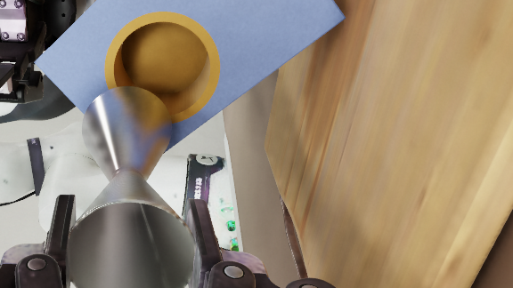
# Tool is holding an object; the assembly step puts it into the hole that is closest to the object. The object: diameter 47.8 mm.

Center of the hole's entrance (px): (161, 71)
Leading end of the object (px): (126, 129)
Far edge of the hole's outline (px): (151, 115)
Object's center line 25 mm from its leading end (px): (127, 147)
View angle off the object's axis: 20.3°
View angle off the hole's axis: 16.0°
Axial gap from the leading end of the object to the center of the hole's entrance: 7.5 mm
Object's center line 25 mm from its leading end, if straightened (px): (121, 149)
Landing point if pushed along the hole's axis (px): (128, 124)
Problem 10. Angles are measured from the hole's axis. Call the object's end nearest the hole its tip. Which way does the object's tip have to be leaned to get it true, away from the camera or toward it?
Toward
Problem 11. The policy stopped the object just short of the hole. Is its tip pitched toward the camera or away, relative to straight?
Its tip is pitched away from the camera.
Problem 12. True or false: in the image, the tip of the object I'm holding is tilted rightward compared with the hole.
False
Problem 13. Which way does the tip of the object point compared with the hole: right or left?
Left
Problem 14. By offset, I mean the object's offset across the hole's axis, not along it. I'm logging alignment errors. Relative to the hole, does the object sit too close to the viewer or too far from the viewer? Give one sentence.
It sits too far from the viewer.
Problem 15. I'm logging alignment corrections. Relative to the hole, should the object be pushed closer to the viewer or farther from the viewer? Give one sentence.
It should be pushed closer to the viewer.
